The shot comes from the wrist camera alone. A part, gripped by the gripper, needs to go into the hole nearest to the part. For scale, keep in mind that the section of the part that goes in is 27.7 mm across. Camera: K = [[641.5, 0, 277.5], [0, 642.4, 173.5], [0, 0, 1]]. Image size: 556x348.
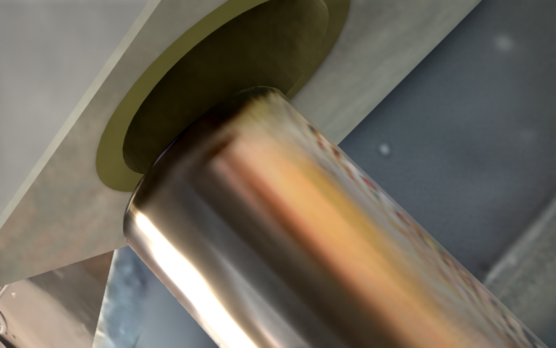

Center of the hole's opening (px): (230, 91)
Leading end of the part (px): (203, 165)
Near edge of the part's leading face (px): (172, 136)
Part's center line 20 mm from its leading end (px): (313, 275)
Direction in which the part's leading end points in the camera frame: [-0.70, -0.67, 0.24]
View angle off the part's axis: 71 degrees
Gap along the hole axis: 2.6 mm
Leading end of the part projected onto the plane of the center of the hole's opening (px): (191, 149)
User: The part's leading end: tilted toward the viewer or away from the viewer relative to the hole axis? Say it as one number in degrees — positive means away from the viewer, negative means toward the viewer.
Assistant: 0
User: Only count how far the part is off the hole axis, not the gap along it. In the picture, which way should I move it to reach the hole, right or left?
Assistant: right
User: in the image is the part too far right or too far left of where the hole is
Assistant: too far left
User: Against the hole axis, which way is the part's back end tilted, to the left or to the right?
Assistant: Right
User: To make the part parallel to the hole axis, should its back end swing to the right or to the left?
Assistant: Left
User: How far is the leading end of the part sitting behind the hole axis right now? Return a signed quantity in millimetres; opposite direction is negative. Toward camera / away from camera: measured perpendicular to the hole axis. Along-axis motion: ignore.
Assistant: 7.2
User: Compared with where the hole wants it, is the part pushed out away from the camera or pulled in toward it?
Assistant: Pushed out
